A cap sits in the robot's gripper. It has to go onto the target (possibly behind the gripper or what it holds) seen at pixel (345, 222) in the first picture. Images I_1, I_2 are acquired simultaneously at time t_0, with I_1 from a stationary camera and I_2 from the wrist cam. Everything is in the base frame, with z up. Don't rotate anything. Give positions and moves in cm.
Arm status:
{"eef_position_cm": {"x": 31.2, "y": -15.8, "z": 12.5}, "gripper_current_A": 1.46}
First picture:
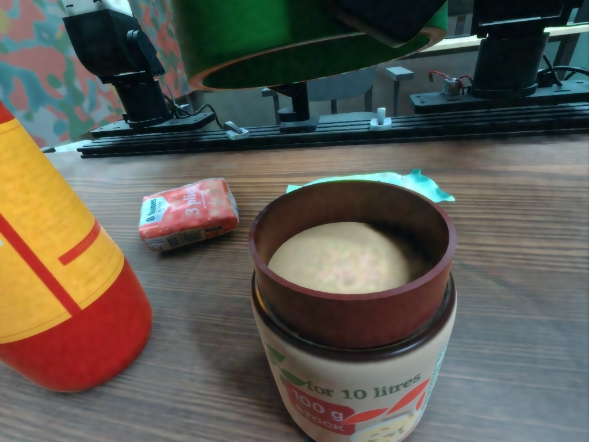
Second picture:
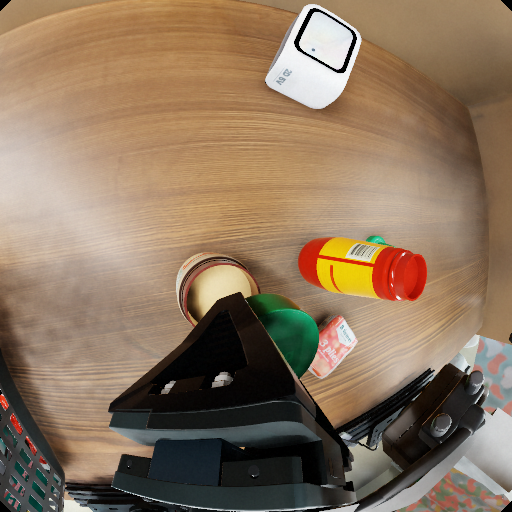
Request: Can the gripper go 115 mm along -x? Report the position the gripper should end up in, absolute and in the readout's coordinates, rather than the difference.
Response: {"x": 19.7, "y": -15.8, "z": 12.5}
